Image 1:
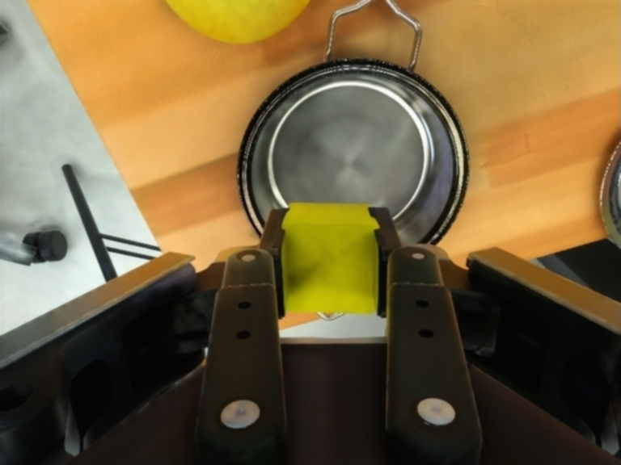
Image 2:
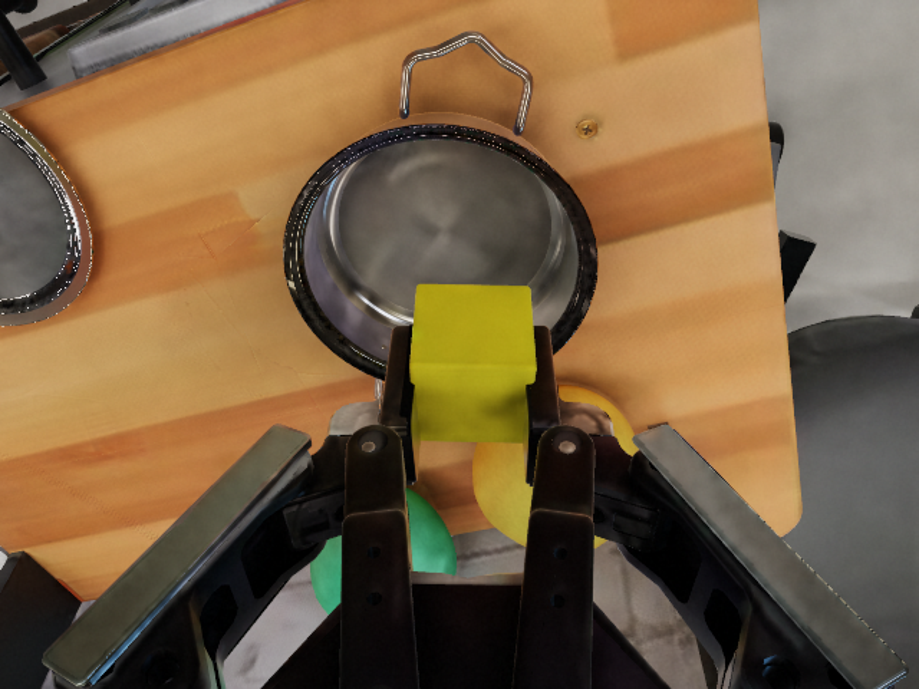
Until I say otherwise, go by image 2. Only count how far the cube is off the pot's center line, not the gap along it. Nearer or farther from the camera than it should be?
nearer
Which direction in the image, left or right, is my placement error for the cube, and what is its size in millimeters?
Right, 10.6 mm
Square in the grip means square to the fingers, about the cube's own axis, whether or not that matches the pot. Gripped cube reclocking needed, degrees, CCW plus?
+2.0°
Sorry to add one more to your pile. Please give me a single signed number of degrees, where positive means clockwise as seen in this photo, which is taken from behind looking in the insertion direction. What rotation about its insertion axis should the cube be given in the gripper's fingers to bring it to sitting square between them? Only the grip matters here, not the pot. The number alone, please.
-2.0
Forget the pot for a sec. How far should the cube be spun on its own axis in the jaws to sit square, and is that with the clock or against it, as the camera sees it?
2.0 degrees against the clock
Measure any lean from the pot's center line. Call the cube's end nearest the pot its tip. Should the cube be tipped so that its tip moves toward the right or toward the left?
Its tip should move toward the right.
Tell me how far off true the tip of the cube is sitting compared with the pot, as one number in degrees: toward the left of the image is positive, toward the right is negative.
1.7°
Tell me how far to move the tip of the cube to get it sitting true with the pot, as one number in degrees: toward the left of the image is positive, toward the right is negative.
-1.7°
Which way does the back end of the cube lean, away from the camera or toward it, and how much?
Away from the camera, 7.3 degrees.
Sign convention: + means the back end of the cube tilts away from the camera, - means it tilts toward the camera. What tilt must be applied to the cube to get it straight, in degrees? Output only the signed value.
-7.3
